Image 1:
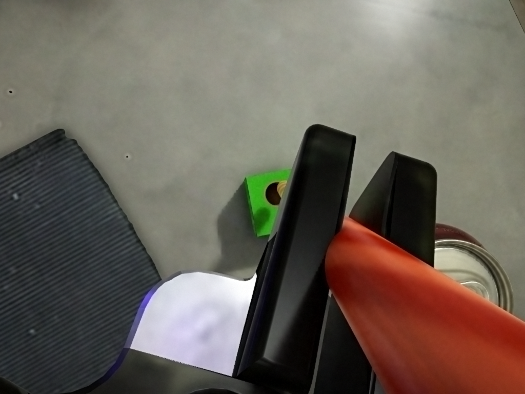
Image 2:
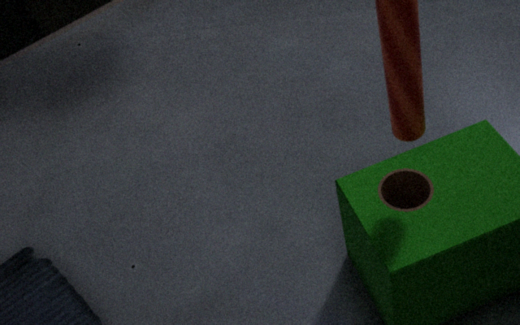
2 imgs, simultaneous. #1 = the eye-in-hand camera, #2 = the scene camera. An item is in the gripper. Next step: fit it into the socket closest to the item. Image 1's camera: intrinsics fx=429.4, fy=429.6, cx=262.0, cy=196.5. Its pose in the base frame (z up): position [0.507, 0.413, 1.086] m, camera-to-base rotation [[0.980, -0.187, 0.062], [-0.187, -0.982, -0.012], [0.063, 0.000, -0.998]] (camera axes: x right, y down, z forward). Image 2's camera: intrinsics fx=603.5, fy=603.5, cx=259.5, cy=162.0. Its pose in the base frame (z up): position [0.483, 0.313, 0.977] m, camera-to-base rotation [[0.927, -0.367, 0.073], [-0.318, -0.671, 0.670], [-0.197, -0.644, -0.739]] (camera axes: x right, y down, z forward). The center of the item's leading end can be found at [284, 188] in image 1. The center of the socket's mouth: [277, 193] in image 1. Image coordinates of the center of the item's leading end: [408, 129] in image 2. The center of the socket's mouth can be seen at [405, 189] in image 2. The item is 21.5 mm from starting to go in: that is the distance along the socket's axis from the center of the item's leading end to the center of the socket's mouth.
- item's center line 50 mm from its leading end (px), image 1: [290, 194]
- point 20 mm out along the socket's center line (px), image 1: [280, 193]
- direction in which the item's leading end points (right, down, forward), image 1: [0.00, -0.07, 1.00]
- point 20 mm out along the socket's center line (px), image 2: [404, 142]
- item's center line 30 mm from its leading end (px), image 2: [400, 47]
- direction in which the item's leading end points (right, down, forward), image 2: [0.25, 0.57, 0.78]
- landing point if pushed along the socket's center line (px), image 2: [409, 180]
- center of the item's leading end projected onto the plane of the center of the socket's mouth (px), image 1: [280, 189]
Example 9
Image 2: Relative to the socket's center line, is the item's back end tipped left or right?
left
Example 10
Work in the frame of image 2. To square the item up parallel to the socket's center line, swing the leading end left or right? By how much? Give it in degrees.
left, 3 degrees
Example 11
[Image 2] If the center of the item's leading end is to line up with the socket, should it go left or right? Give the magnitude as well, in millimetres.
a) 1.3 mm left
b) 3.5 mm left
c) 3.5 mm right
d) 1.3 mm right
a
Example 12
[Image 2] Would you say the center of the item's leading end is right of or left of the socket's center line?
right
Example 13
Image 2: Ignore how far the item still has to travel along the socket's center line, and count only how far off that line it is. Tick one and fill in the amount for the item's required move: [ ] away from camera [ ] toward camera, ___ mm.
Toward camera, 3.3 mm
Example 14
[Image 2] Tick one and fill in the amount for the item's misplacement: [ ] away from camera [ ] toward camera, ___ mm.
Away from camera, 3.3 mm
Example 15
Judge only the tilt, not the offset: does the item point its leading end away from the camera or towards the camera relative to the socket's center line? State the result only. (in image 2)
away
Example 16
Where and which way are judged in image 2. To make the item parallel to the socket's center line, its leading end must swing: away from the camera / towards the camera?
towards
